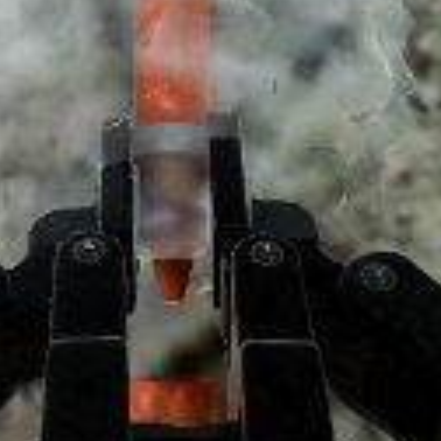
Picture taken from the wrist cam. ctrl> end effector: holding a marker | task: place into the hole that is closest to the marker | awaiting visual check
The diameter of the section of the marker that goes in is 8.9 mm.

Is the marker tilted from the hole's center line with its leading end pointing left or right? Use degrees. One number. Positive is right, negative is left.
1

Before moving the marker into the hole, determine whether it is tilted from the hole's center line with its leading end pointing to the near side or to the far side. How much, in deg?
near side, 5°

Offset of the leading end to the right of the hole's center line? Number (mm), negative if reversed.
-0.2
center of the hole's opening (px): (172, 379)
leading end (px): (172, 303)
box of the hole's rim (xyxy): [147, 377, 198, 381]
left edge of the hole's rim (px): (146, 378)
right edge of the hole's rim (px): (198, 379)
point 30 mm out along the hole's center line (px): (174, 233)
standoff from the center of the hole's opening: 15.2 mm
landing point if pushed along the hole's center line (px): (171, 382)
